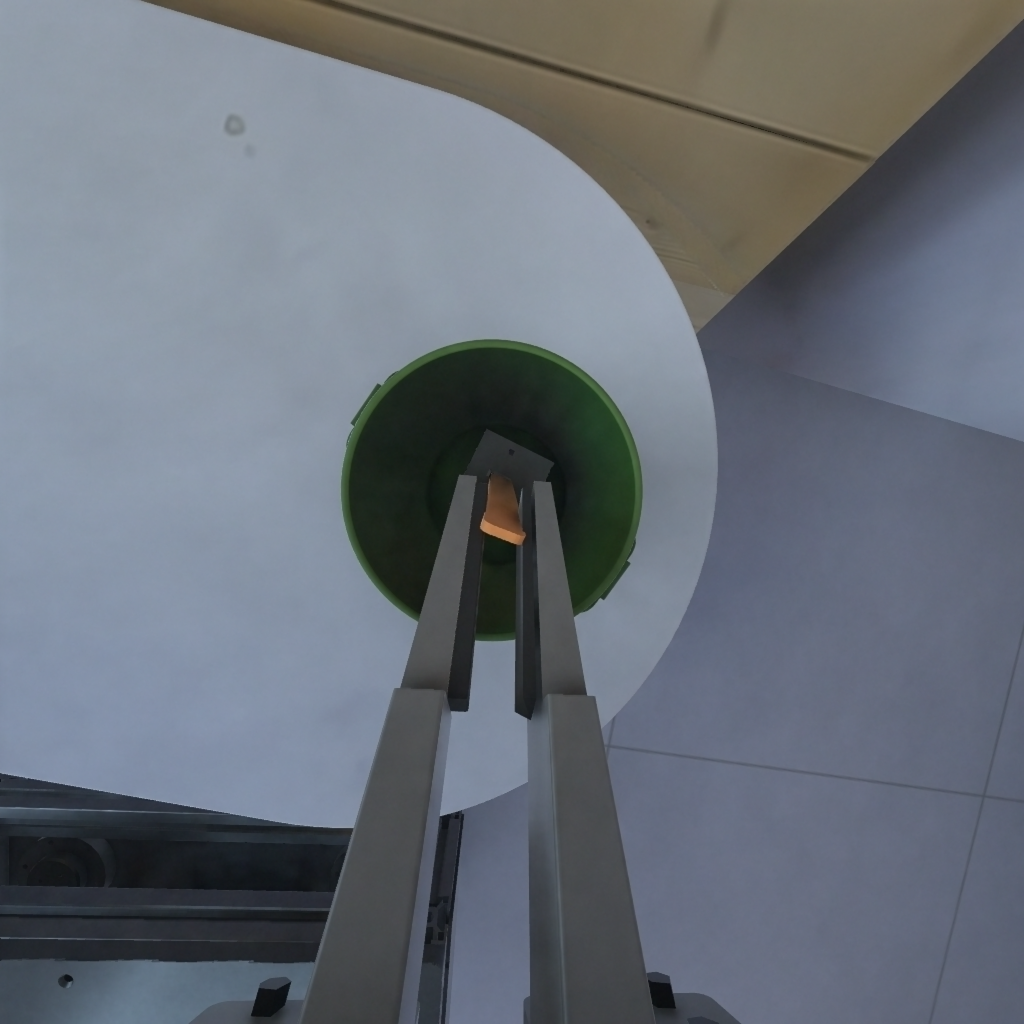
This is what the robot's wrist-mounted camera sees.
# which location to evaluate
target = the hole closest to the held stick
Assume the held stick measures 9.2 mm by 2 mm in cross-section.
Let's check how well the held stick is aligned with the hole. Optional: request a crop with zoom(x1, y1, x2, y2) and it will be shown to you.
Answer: zoom(460, 450, 560, 550)
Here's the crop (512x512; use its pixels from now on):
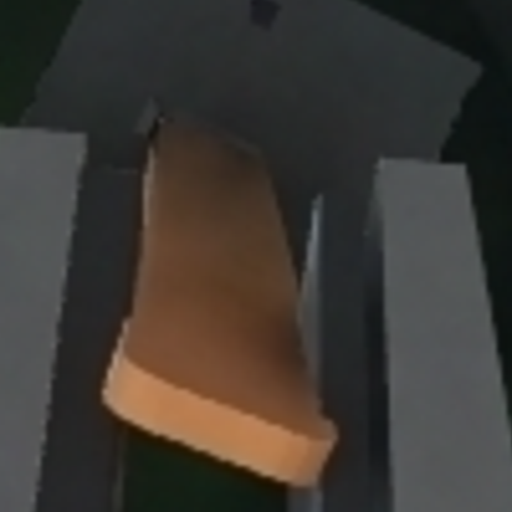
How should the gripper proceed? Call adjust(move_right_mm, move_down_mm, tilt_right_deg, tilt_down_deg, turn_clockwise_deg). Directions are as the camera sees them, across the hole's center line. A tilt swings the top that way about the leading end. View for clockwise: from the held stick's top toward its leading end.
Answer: adjust(-0.8, -0.8, 0, -12, 4)
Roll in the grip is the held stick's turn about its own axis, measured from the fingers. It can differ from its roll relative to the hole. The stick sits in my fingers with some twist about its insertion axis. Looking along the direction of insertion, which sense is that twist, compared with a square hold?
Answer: Clockwise
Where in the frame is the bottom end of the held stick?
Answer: (209, 148)
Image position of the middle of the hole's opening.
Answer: (199, 140)
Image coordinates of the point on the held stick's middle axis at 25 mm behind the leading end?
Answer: (211, 203)
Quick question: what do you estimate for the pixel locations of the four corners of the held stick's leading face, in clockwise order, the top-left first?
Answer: (163, 116), (264, 158), (254, 180), (154, 139)
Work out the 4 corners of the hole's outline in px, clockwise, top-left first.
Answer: (151, 94), (264, 150), (246, 185), (134, 130)
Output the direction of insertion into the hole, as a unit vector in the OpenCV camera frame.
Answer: [-0.04, -0.05, 1.00]
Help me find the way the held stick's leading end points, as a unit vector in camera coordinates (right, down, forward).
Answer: [-0.04, -0.25, 0.97]
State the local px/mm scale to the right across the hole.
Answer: 11.9
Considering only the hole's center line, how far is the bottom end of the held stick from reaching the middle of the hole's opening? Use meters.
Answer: Hard to tell from nearly end-on: about 0.0000 to 0.0100 m. A look from the side would settle it.
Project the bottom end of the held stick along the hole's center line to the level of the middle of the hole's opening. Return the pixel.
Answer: (209, 150)
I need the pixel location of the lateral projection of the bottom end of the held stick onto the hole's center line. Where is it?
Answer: (199, 138)
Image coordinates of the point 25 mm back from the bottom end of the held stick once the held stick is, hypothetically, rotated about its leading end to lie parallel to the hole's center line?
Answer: (211, 128)
